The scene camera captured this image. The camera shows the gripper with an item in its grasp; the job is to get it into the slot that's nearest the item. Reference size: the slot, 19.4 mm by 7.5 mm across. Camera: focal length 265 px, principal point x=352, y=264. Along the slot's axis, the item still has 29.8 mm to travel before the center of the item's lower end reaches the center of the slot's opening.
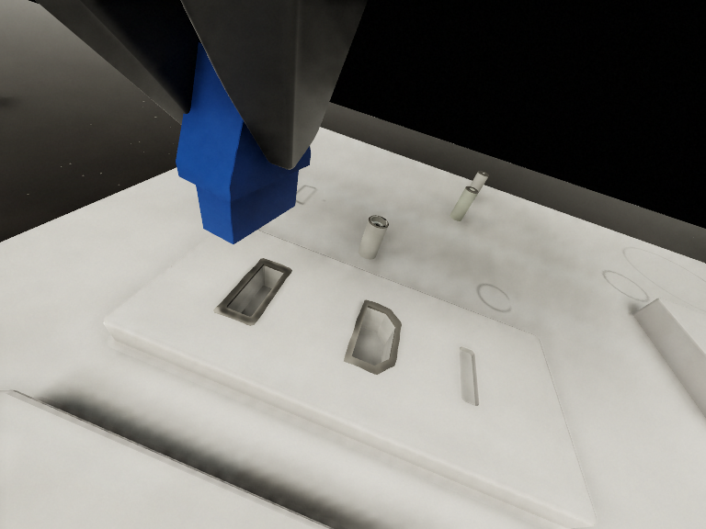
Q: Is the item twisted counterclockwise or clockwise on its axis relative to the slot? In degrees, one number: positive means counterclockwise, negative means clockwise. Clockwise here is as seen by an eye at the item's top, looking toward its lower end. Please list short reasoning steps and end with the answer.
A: Across its lower end, its midline runs from x=241, y=208 to x=268, y=222
Matched to the slot, that would run from x=239, y=210 to x=270, y=221
So it's rolled about 10° clockwise
Answer: -10

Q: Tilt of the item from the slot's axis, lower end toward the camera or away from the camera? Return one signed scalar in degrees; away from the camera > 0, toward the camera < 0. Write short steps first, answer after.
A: Lower end at x=254, y=215
10 mm back along its center line: x=253, y=167
If it were straight, that would be at x=254, y=168
The difference has a component of 0.3 px away from the camera
At about 2.58 px/mm, that's 0.3 / 2.58 = 0.1 mm
Its top leans asin(0.1 / 10) = 1° that way, so its lower end points toward the camera
Answer: -1

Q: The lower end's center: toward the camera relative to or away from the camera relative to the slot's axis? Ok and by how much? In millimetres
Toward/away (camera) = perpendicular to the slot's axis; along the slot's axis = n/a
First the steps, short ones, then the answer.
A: Lower end at x=254, y=215, slot at x=257, y=287
Gap along the axis ≈ 29.8 mm
Pushed straight in, it lands at x=255, y=306
Its miss has a component of 18.5 px toward the camera
Scale that way ≈ 2.75 px/mm
Offset = 18.5 / 2.75 = 6.7 mm
Answer: Toward, 6.7 mm

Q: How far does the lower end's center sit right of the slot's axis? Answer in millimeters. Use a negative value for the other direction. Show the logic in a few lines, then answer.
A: Lower end at x=254, y=215, slot at x=257, y=287
Gap along the axis ≈ 29.8 mm
Pushed straight in, it lands at x=255, y=306
Its miss has a component of 2.4 px left
Scale that way ≈ 3.76 px/mm
Offset = 2.4 / 3.76 = 0.6 mm
Answer: -0.6

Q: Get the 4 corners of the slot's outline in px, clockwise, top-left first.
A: x=263, y=263, x=285, y=271, x=251, y=317, x=225, y=307

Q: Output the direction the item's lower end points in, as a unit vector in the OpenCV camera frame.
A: [-0.23, 0.72, 0.65]

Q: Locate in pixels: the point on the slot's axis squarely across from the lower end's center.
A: x=257, y=198
